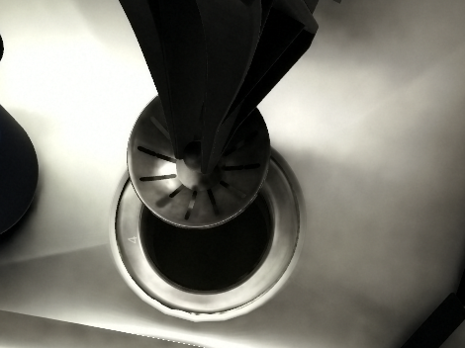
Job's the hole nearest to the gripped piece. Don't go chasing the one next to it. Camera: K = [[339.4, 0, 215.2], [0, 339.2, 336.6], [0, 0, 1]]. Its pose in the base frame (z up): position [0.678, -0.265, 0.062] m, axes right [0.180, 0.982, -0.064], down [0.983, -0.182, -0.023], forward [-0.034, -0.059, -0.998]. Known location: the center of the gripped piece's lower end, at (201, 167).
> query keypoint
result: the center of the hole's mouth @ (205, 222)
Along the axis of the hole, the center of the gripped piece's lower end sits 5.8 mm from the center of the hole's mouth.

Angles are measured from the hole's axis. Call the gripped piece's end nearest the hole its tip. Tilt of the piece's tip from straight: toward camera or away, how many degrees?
Away, 3°
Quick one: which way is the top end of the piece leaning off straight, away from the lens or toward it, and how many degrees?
Toward the lens, 3°
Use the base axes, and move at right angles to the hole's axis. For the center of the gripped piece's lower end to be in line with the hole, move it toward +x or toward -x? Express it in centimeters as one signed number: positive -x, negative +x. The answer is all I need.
-3.19
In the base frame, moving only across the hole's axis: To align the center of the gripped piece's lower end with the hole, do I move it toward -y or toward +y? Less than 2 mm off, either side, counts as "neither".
-y
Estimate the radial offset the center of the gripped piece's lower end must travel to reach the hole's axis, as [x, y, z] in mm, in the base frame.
[31.9, -3.6, 0.0]
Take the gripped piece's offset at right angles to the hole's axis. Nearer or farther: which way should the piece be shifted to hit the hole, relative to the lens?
Nearer
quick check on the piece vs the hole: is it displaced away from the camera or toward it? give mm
away from the camera, 31.8 mm
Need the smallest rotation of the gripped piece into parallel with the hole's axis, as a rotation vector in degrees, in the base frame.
[-3, -3, 0]
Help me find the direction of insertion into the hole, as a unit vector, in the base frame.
[0.00, 0.00, -1.00]
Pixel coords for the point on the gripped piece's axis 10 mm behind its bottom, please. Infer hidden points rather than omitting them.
(198, 159)
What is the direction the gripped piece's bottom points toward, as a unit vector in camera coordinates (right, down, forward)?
[0.10, -0.04, 0.99]
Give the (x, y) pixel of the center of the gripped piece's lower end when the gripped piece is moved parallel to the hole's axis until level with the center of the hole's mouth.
(202, 172)
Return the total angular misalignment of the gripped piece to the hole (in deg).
4
